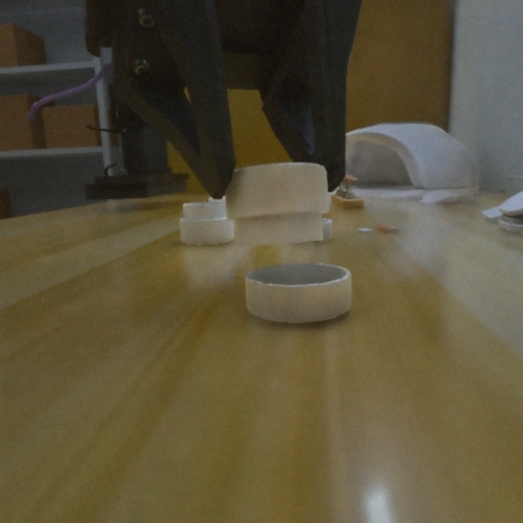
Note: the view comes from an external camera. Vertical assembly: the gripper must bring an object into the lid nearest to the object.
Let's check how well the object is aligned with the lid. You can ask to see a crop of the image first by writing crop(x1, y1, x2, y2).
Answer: crop(200, 120, 450, 370)
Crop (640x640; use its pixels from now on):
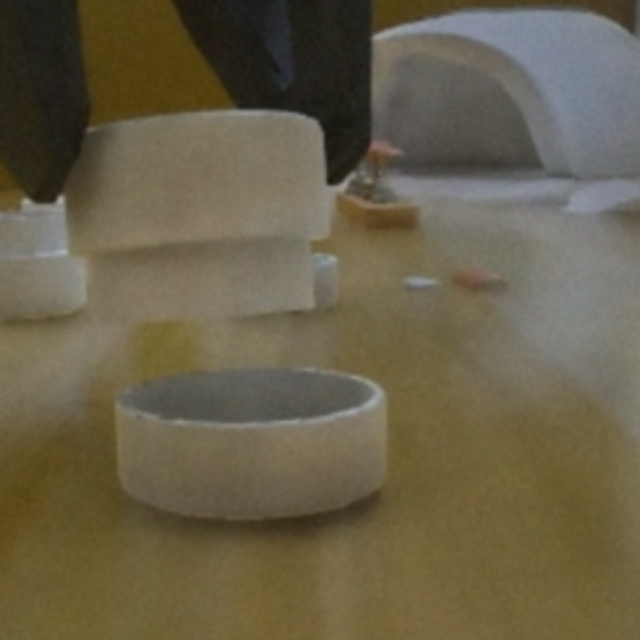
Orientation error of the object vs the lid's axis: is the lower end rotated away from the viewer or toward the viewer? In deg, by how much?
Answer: Toward, 7.5°
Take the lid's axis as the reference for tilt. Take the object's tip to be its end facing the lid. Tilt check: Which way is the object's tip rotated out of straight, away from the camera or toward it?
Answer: The tip is rotated 7.5° toward the camera.
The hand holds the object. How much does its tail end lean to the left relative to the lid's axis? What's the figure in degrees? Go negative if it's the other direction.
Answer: 2.4
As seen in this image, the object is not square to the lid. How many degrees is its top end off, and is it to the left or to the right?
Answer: 2.4 degrees, to the left
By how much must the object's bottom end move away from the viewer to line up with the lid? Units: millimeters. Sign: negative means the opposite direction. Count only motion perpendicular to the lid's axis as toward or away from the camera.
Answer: -8
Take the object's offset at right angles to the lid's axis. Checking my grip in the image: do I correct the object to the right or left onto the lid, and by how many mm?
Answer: Right, 6 mm
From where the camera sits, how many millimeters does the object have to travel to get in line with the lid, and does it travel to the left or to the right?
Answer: 6 mm, to the right
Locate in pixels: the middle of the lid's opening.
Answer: (249,393)
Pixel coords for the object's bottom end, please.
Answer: (203,316)
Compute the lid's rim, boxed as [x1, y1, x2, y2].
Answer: [125, 369, 372, 422]
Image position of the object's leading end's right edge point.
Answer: (314,307)
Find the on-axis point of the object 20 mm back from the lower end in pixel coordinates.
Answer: (192,162)
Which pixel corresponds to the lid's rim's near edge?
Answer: (252,423)
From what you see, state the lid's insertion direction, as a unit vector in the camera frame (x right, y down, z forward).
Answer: [0.04, 0.98, 0.19]
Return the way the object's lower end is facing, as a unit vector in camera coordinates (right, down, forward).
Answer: [0.07, 1.00, 0.06]
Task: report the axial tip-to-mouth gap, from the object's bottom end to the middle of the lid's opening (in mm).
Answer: 9 mm
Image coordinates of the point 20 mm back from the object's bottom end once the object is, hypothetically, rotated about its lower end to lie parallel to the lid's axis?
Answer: (198,161)
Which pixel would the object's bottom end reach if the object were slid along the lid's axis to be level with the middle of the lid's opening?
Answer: (205,381)
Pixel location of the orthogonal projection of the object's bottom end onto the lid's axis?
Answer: (247,325)
